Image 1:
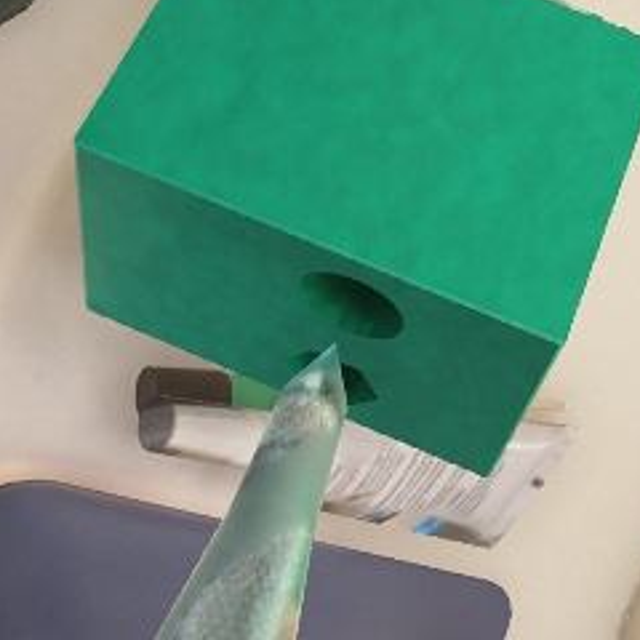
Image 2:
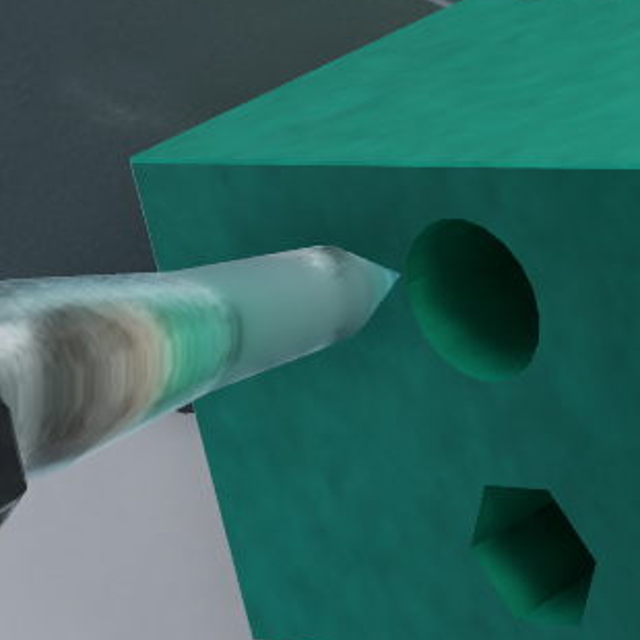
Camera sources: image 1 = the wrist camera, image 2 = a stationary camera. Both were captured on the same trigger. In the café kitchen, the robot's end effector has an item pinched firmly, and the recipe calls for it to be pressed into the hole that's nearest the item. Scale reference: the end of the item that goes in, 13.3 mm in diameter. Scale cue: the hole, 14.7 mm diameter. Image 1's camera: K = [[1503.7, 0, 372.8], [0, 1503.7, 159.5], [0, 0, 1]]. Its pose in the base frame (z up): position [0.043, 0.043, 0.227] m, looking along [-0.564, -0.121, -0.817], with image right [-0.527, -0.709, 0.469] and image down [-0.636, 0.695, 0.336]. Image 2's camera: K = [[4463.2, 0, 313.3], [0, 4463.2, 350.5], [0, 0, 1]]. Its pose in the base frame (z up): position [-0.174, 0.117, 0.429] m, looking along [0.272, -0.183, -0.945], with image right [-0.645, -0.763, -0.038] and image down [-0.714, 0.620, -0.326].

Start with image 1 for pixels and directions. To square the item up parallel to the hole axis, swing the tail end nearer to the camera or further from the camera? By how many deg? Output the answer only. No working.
further, 11 degrees
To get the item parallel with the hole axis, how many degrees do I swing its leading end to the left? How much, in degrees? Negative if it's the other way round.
-4
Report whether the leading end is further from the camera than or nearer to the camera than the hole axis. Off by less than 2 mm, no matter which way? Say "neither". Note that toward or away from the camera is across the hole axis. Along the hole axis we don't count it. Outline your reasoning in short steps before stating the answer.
Image 1: leading end at (335, 342), hole at (350, 306)
Image 2: leading end at (400, 274), hole at (472, 300)
Let g be the gap along the axis, d the offset away from image 1's camera, and s the offset to the right in image 1
s ≈ 0.2 mm
In image 1 it looks 4.7 mm out along the axis: 0.9 g + 0.45 d = 4.7
In image 2 it looks -4.8 mm across the axis (down is positive): 0.9 d + 0.44 s = -4.8
Solving: g = 7.9 mm, d = -5.4 mm
So: nearer
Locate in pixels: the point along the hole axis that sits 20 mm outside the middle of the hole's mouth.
(289, 441)
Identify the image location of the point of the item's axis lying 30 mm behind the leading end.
(260, 553)
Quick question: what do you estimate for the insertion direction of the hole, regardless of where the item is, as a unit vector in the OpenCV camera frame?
[0.36, -0.77, 0.53]
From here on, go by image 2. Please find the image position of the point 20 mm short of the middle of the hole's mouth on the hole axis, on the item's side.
(313, 387)
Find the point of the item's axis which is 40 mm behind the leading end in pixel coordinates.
(70, 365)
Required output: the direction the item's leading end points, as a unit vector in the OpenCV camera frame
[0.64, -0.19, 0.74]
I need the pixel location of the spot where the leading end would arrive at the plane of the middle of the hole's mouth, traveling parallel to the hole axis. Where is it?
(462, 241)
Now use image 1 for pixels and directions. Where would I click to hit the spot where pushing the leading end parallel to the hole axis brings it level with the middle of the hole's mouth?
(359, 289)
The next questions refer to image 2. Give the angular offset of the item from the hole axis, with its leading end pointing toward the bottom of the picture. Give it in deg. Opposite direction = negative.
8
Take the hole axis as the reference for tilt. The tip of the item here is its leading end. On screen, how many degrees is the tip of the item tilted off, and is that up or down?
8°, down
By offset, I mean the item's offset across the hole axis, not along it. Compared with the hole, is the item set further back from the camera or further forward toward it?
Further forward
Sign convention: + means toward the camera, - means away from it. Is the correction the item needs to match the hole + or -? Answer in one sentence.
The correction is -.
